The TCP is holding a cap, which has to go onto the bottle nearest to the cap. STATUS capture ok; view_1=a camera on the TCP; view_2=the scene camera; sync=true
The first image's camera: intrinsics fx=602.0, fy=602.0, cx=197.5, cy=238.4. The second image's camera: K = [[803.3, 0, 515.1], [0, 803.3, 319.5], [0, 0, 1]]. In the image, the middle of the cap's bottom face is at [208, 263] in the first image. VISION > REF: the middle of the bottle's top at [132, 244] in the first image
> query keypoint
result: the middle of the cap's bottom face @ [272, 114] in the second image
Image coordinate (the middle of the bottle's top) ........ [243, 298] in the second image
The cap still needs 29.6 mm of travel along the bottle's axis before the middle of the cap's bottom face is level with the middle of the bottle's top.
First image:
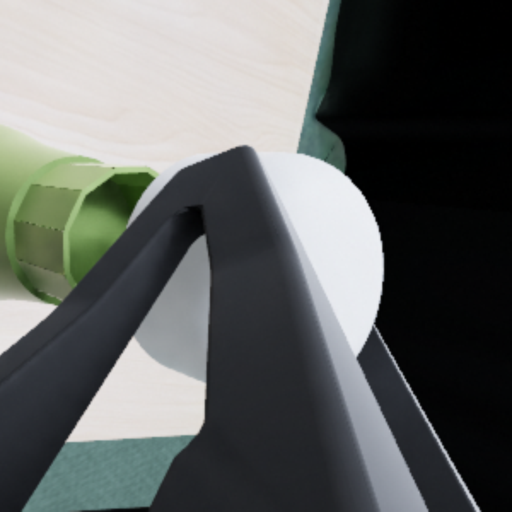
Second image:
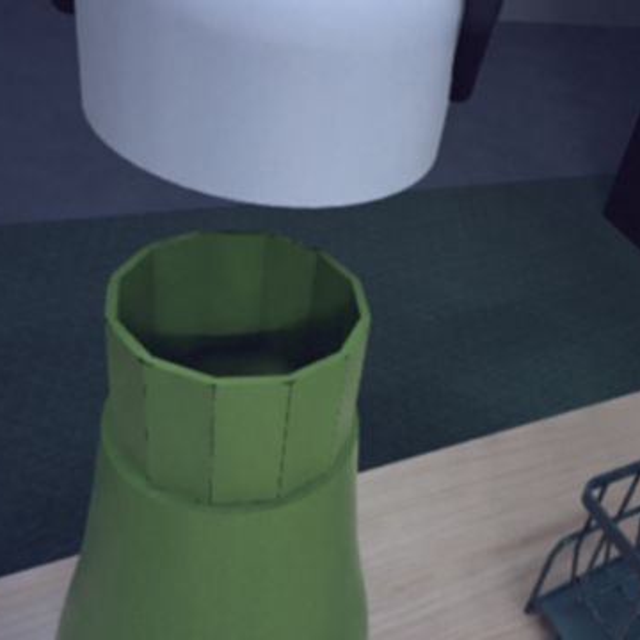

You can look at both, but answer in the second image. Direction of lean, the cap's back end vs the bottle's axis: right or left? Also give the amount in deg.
left, 0.1 deg
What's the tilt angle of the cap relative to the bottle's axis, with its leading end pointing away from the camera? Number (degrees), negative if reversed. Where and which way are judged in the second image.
1.2
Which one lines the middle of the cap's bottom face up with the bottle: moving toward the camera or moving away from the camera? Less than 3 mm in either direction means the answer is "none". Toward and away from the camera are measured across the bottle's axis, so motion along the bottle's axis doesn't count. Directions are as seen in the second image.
none
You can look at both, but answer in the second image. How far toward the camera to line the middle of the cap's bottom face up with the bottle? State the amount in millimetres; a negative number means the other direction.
1.3
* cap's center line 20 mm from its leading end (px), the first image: [287, 279]
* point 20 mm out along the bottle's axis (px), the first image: [187, 256]
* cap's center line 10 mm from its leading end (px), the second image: [277, 39]
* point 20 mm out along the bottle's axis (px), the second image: [250, 182]
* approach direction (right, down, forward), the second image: [-0.24, 0.77, 0.59]
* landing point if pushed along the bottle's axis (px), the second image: [259, 294]
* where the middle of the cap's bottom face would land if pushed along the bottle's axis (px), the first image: [123, 244]
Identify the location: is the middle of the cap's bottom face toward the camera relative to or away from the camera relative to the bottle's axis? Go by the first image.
toward
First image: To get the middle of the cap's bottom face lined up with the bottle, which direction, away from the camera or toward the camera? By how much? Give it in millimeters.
away, 2.5 mm
